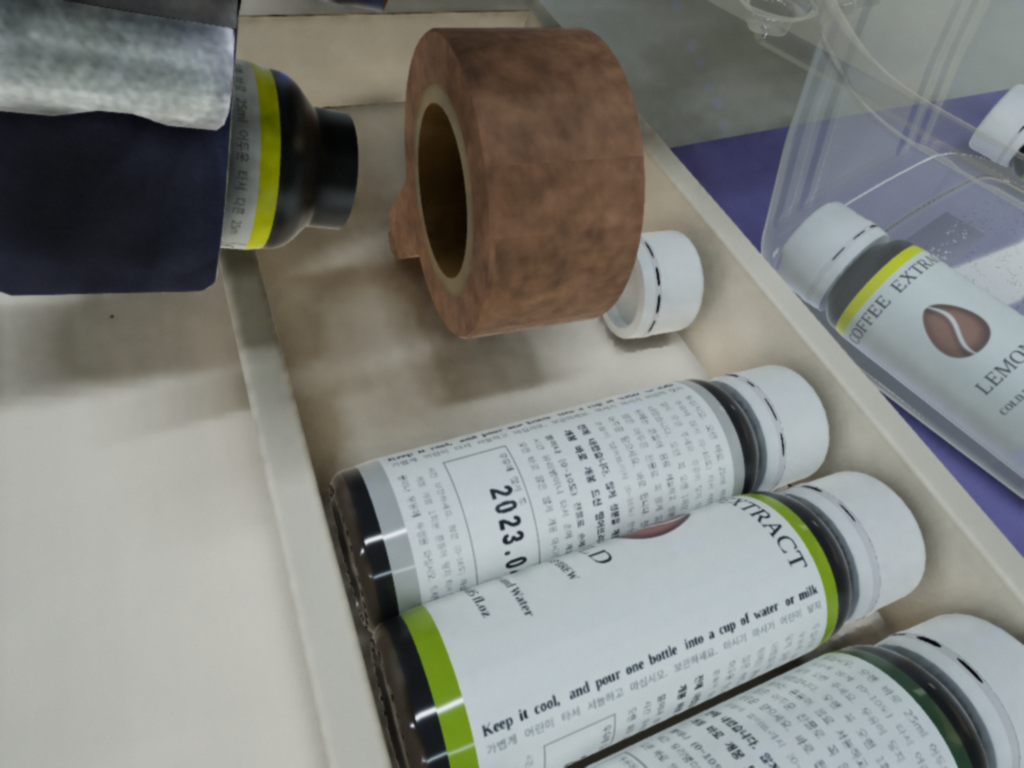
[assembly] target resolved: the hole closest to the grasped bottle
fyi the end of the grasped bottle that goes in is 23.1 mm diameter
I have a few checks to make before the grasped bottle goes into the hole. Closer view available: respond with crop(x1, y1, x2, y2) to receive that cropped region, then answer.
crop(130, 30, 600, 500)
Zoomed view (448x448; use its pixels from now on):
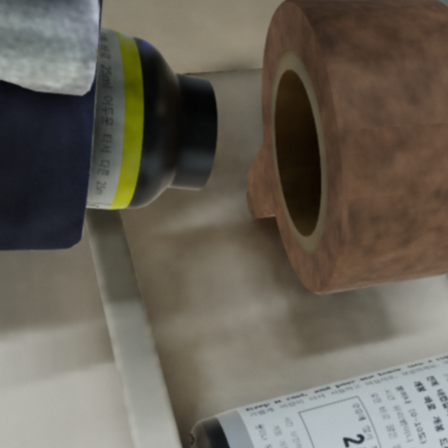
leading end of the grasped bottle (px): [200, 135]
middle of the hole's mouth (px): [295, 156]
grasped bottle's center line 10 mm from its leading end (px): [130, 125]
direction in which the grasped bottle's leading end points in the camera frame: [0.85, -0.02, 0.52]
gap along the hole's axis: 15.2 mm
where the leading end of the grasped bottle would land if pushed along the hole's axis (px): [298, 128]
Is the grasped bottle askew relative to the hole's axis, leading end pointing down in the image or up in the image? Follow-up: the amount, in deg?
11 degrees down
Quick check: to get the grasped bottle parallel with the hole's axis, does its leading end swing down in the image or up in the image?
up
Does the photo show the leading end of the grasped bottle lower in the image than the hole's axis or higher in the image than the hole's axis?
higher
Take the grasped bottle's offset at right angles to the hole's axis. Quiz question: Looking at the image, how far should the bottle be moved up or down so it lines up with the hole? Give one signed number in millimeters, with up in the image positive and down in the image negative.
-4.2 mm
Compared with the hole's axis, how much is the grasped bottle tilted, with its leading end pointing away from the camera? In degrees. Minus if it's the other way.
10
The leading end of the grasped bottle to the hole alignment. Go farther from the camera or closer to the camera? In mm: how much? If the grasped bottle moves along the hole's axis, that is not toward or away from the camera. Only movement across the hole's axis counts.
3.2 mm farther
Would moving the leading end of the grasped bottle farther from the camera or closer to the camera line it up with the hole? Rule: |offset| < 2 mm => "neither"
farther
